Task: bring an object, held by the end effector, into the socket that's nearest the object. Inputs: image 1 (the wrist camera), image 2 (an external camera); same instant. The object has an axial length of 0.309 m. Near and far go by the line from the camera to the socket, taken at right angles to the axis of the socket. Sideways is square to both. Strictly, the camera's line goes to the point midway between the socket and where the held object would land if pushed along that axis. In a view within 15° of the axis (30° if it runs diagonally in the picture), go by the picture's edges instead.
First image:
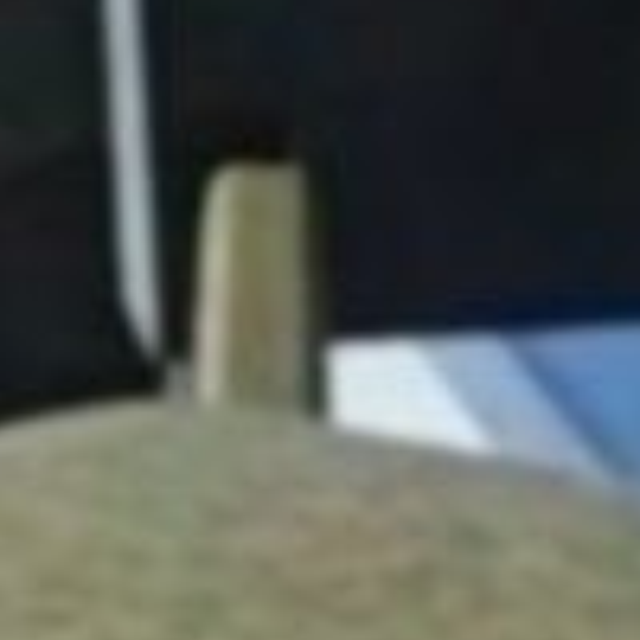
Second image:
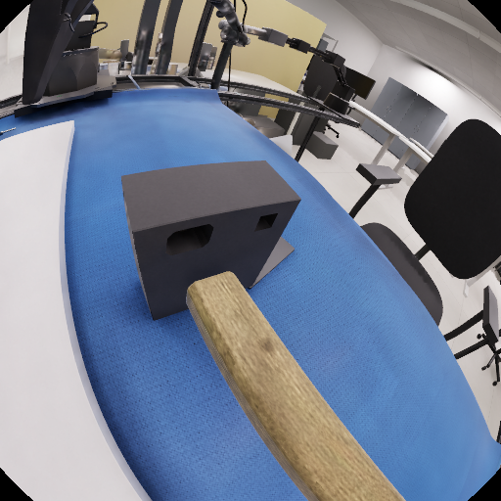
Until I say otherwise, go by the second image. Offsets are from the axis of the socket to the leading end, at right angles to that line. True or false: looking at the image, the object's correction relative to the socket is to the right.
True
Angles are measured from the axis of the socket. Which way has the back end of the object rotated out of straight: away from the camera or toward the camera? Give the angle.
Toward the camera, 8°
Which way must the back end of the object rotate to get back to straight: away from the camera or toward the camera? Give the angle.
Away from the camera, 8°
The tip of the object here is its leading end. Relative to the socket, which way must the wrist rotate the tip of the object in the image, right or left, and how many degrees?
Right, 3 degrees
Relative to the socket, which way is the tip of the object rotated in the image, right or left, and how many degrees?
Left, 3 degrees
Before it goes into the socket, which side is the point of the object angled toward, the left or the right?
It's angled toward the left.
